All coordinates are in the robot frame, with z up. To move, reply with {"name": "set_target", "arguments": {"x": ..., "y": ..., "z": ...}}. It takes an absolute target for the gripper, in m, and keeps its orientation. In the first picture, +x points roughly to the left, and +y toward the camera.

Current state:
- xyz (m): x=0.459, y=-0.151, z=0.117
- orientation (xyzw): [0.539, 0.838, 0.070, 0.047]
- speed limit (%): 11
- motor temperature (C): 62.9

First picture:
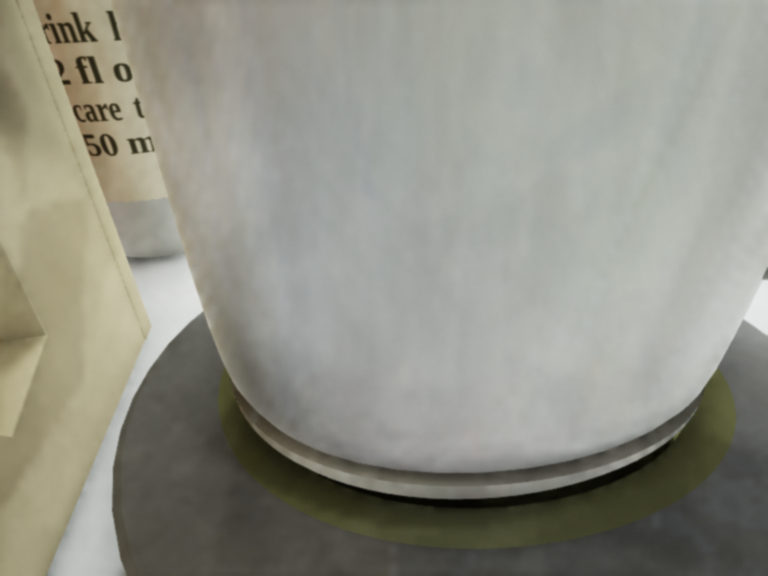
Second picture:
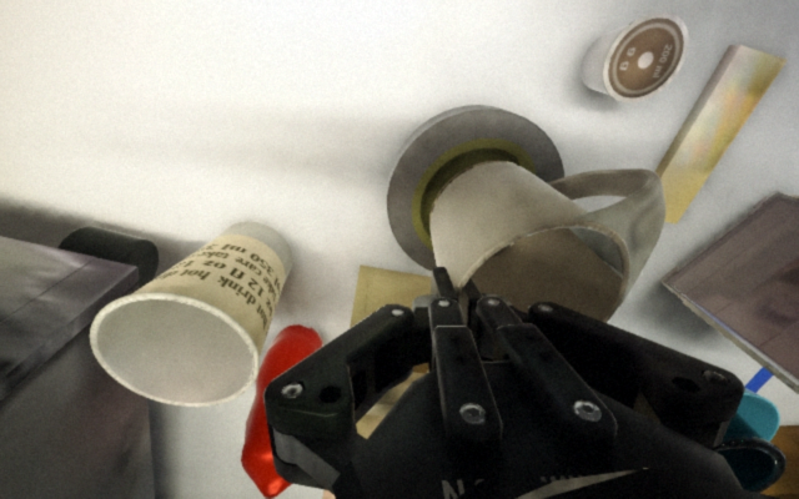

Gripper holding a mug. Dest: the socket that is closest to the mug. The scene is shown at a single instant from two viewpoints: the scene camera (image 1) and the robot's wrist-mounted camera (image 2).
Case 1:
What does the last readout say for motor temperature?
62.9 C
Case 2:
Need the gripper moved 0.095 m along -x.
{"name": "set_target", "arguments": {"x": 0.364, "y": -0.151, "z": 0.117}}
